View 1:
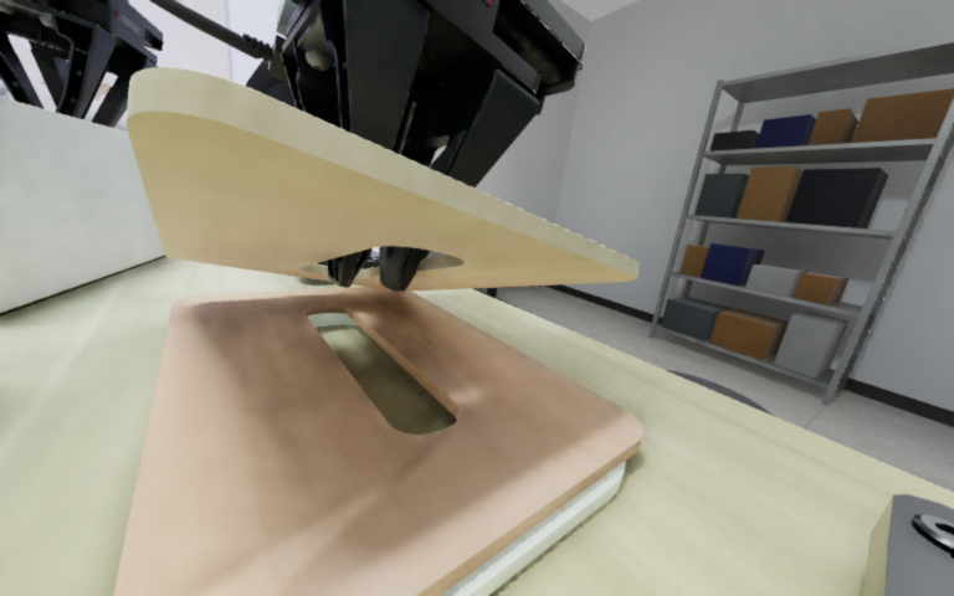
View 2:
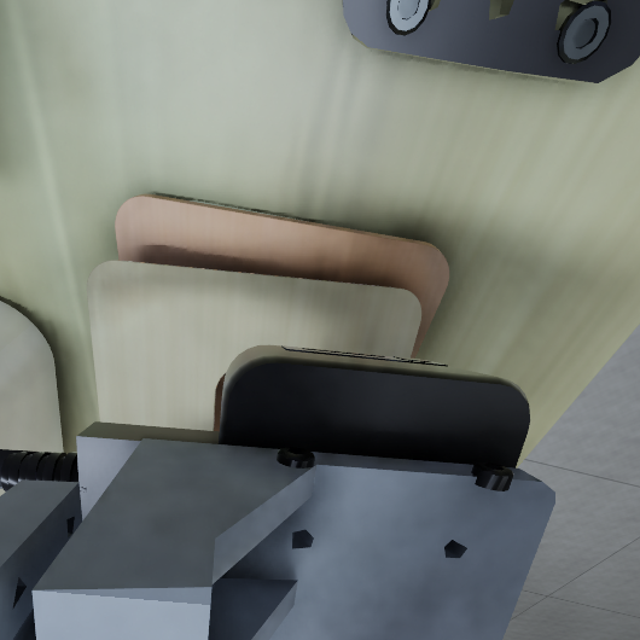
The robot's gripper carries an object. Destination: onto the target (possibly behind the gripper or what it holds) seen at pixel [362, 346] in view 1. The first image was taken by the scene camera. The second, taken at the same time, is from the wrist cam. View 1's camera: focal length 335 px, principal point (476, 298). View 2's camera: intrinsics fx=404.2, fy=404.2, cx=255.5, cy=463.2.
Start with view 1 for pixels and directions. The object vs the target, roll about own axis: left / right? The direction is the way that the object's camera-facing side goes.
right

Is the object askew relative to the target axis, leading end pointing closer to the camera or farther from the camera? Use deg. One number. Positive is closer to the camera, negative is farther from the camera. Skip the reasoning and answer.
19

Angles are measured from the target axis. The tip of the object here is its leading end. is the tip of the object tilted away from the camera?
no

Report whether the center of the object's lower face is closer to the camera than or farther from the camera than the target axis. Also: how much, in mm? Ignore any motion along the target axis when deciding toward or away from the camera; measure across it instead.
farther, 0.2 mm

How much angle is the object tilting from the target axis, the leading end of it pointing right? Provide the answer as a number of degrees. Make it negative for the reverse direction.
-4

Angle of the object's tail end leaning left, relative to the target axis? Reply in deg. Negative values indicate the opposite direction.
-4

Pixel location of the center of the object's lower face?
(366, 267)

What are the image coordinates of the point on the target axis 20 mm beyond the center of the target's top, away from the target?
(364, 297)

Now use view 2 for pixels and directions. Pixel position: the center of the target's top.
(254, 425)

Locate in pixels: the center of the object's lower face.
(244, 471)

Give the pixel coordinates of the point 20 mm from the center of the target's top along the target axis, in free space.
(247, 453)

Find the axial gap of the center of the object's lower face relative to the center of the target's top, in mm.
31.6 mm

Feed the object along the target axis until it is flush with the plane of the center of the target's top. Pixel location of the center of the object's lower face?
(255, 425)

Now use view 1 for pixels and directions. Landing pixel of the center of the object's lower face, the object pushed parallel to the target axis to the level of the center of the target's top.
(363, 346)

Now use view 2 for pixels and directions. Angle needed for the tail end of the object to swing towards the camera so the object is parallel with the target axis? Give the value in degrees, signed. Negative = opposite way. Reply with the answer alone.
-17

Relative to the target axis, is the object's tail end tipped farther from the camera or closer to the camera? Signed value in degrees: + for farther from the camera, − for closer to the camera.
-17
